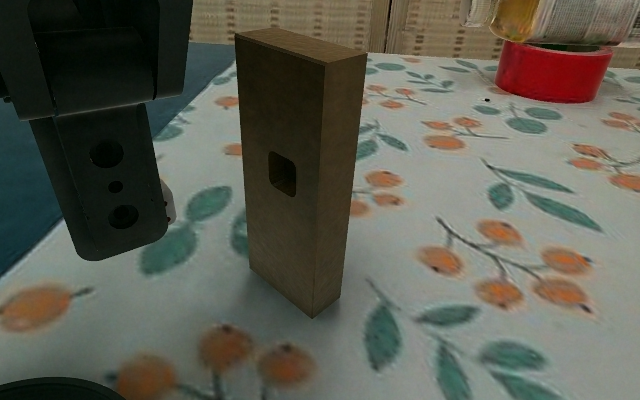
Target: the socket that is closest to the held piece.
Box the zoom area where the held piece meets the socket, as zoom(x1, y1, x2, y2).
zoom(110, 40, 330, 260)
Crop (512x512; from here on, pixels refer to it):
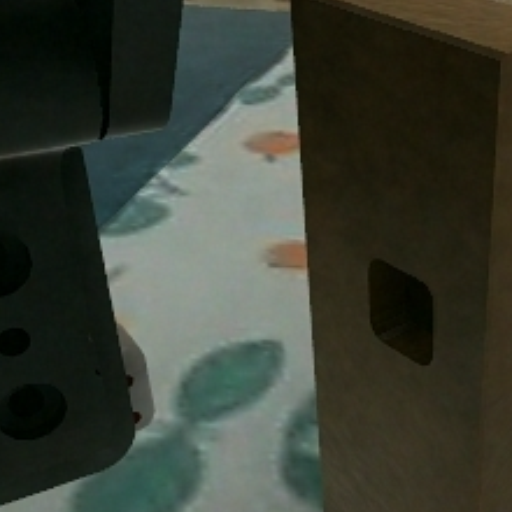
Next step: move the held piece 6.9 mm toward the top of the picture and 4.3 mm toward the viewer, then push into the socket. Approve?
No. That move goes the wrong way. Swing the held piece's back end 5.7° toward the bottom of the picture and 7.7° toward the viewer, pivoting on its leading end. Shift the held piece 6.9 mm toward the bottom of the picture and 4.3 mm toward the viewer. Then slide it straight in.
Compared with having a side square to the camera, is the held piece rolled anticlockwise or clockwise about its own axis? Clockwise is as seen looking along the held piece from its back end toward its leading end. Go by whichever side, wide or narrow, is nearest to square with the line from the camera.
clockwise
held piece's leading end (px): (140, 368)
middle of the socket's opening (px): (400, 312)
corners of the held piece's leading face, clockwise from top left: (117, 309), (149, 349), (164, 428), (132, 384)
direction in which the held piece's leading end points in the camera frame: [0.80, -0.30, 0.51]
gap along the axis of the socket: 36.9 mm
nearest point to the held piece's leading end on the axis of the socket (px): (175, 413)
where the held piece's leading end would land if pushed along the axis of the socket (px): (366, 276)
